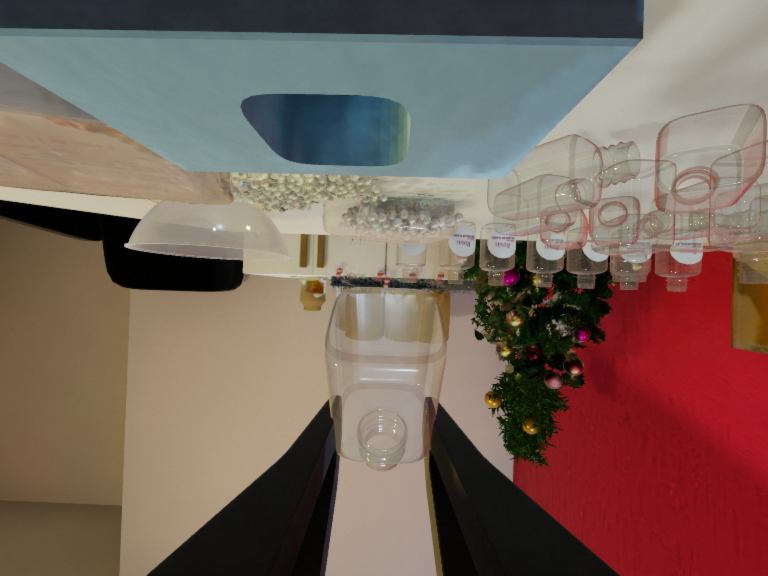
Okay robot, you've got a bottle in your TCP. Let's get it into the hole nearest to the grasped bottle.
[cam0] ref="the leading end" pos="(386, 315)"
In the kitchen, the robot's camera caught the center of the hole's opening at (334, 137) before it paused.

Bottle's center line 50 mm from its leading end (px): (382, 435)
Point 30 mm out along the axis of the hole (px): (329, 281)
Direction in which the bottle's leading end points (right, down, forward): [0.03, -0.83, -0.56]
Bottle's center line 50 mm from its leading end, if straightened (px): (379, 520)
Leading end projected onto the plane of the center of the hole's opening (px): (391, 162)

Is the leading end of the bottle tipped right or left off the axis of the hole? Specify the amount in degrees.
Left, 2.3°

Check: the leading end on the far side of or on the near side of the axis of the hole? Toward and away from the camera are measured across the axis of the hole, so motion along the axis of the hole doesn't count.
Far side

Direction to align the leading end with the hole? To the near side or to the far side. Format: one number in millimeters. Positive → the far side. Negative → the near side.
-11.7

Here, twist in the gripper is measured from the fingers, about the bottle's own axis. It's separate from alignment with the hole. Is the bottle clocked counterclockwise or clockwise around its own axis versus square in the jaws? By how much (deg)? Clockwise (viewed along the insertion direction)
Counterclockwise, 1.4°

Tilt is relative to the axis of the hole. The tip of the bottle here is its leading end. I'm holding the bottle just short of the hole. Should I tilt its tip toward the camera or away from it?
Away from the camera.

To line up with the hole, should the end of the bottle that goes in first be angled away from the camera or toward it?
away
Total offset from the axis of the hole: 17.5 mm
